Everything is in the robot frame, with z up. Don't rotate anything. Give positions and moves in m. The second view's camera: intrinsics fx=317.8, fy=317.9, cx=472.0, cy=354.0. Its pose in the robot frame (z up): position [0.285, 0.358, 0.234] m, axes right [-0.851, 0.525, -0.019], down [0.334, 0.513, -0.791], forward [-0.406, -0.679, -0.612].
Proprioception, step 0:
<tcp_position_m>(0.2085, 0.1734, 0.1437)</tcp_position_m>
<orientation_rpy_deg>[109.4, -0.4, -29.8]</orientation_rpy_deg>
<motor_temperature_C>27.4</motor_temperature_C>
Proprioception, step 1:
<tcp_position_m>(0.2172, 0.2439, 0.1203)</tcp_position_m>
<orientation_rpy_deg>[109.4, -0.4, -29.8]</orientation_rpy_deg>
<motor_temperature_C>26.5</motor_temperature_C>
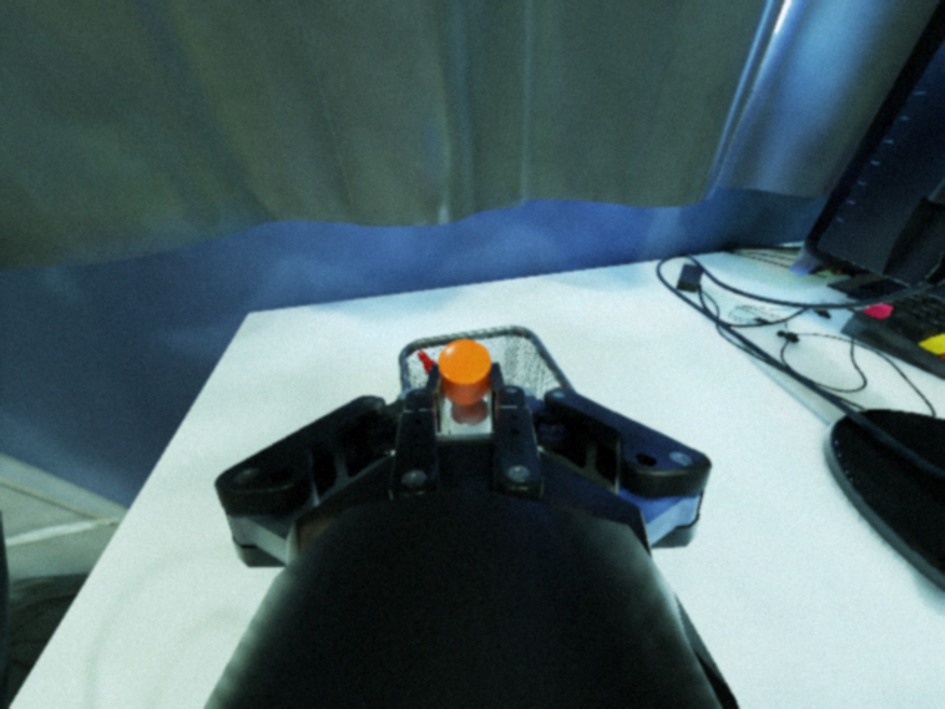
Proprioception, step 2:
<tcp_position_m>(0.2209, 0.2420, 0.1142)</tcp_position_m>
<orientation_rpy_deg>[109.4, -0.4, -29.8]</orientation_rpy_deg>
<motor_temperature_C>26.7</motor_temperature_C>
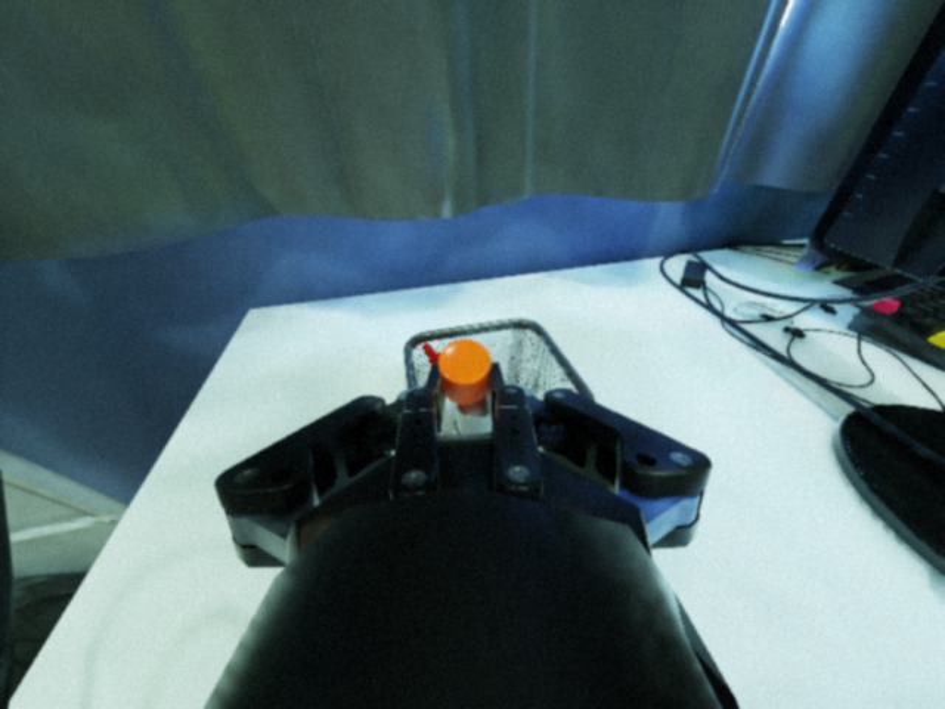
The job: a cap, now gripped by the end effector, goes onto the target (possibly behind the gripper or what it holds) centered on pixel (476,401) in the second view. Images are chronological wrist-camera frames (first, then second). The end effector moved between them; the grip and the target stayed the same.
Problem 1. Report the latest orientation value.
[109.4, -0.4, -29.8]
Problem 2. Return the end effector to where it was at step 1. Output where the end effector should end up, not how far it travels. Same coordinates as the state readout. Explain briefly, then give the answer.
Now at (0.2209, 0.2420, 0.1142)
Move by (-0.0037, 0.0019, 0.0061)
x: 0.2209 - 0.0037 = 0.2172
y: 0.2420 + 0.0019 = 0.2439
z: 0.1142 + 0.0061 = 0.1203
Final answer: (0.2172, 0.2439, 0.1203)
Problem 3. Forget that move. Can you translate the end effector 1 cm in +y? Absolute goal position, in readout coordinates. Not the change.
(0.2209, 0.2520, 0.1142)
